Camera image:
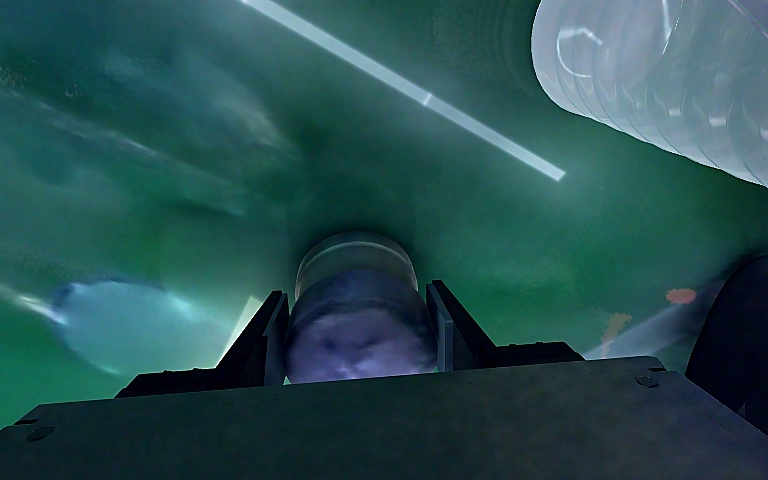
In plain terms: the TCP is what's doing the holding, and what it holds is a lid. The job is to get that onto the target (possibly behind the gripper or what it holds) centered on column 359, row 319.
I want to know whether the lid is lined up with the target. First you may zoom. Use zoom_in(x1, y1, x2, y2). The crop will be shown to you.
zoom_in(210, 180, 450, 420)
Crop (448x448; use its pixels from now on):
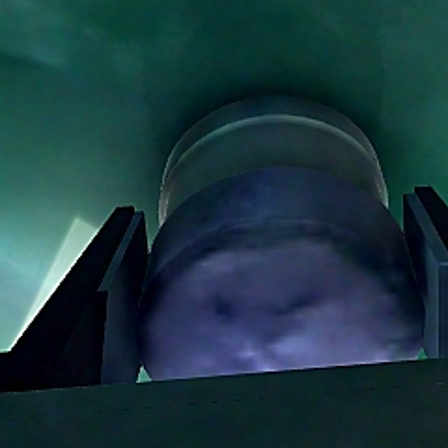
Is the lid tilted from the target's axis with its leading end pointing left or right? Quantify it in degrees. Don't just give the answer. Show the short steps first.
Leading end at (280, 276)
20 mm back along its center line: (282, 341)
If it were straight, that would be at (285, 342)
The difference has a component of 2.8 px left
At about 4.7 px/mm, that's 2.8 / 4.7 = 0.6 mm
Its rear end leans asin(0.6 / 20) = 2° that way, so its leading end points right
Answer: Right, 2°
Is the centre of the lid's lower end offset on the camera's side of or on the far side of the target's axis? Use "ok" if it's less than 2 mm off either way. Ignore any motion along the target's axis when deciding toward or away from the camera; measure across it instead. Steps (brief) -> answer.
Leading end at (280, 276), target at (278, 261)
Gap along the axis ≈ 8.4 mm
Pushed straight on, it lands at (278, 253)
Its miss has a component of 8.0 px towards the camera
Scale that way ≈ 3.07 px/mm
Offset = 8.0 / 3.07 = 2.6 mm
Answer: Camera's side
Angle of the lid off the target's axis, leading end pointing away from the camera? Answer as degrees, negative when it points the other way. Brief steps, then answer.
If it were straight, the lid would be seen about 43° from end-on
It's seen about 42° from end-on
Its rear end leans 43 - 42 = 1° towards the camera, so its leading end points away from the camera
Answer: 1
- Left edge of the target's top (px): (160, 272)
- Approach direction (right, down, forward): [-0.11, -0.50, 0.86]
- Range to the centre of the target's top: 18.2 cm
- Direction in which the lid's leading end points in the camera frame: [-0.08, -0.49, 0.87]
